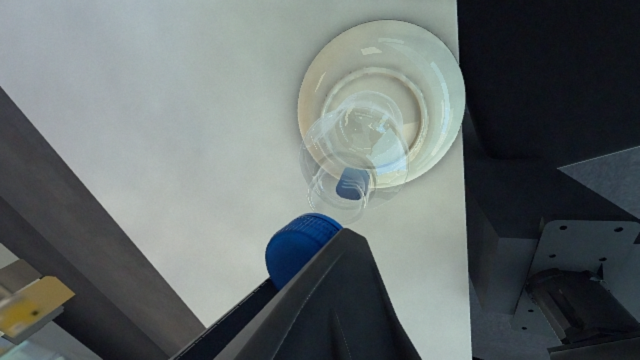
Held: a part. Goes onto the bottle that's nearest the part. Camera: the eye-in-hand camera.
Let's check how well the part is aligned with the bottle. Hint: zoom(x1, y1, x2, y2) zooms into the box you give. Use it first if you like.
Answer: zoom(230, 140, 400, 310)
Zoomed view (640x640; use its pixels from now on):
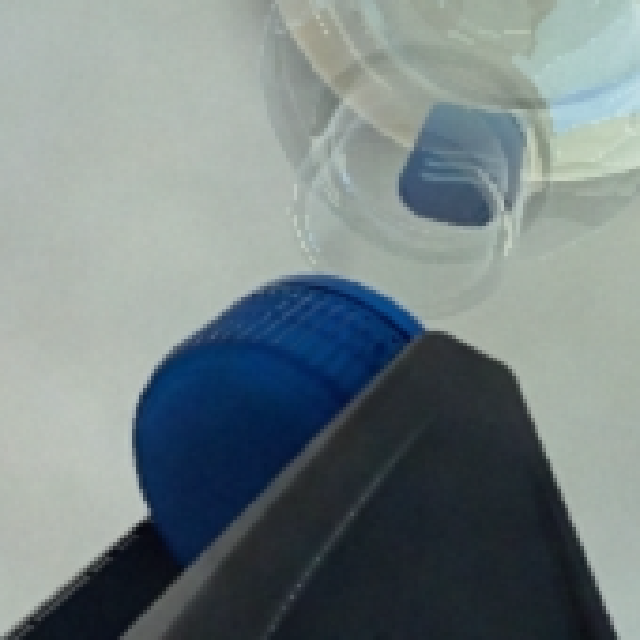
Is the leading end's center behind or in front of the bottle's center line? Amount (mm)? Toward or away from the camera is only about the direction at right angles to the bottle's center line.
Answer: 14.9 mm behind
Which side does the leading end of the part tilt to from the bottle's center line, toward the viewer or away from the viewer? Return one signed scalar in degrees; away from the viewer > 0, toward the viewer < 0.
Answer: 8.4
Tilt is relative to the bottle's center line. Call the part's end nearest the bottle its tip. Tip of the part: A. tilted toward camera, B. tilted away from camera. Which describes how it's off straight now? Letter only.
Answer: B
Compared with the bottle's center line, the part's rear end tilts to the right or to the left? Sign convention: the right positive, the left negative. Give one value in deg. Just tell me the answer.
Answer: -14.7
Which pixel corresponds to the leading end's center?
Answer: [339, 410]
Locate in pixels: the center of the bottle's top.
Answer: [397, 229]
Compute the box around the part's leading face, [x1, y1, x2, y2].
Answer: [220, 272, 481, 542]
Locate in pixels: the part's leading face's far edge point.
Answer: [295, 506]
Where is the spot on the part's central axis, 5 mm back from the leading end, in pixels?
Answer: [316, 435]
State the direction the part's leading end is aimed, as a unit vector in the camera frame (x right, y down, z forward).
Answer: [0.48, -0.24, 0.85]
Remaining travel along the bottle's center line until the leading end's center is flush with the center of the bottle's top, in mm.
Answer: 14.4 mm
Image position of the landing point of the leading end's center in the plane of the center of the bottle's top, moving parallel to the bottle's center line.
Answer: [373, 324]
